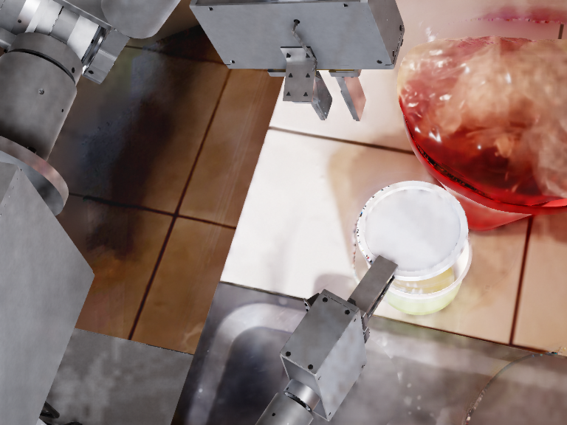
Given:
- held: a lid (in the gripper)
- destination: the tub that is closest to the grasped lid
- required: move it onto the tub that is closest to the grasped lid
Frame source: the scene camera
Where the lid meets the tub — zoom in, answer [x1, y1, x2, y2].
[290, 140, 530, 380]
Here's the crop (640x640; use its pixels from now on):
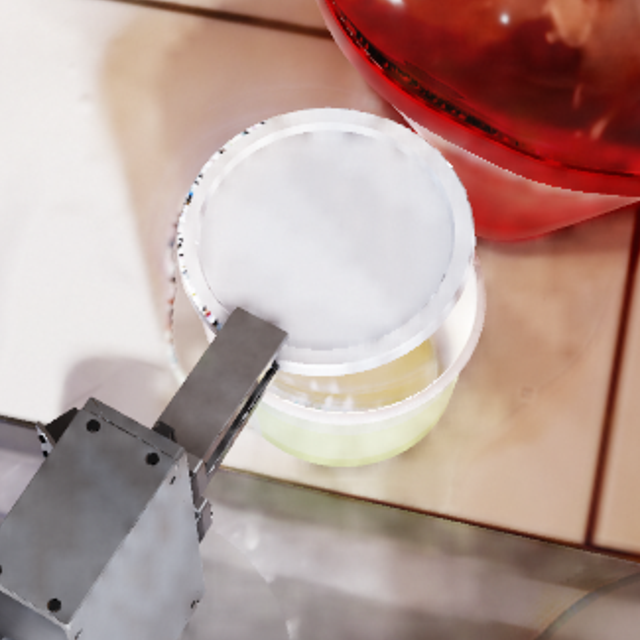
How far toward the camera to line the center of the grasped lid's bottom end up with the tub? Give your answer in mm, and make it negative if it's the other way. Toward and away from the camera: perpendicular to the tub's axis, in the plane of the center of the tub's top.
+15.4
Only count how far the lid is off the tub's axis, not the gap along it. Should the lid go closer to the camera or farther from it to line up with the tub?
Closer
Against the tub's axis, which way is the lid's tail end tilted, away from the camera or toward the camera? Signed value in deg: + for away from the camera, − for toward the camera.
+1
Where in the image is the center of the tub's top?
(340, 292)
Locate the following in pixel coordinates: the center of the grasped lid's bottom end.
(325, 242)
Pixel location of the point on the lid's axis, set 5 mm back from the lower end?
(324, 236)
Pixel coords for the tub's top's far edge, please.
(339, 168)
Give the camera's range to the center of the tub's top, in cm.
109.8 cm
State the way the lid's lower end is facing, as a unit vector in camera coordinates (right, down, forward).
[0.13, 0.49, 0.86]
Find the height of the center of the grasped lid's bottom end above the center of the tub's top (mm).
17.2 mm
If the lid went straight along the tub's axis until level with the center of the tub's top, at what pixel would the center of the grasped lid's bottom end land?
(325, 260)
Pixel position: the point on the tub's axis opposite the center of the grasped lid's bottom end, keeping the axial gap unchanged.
(340, 274)
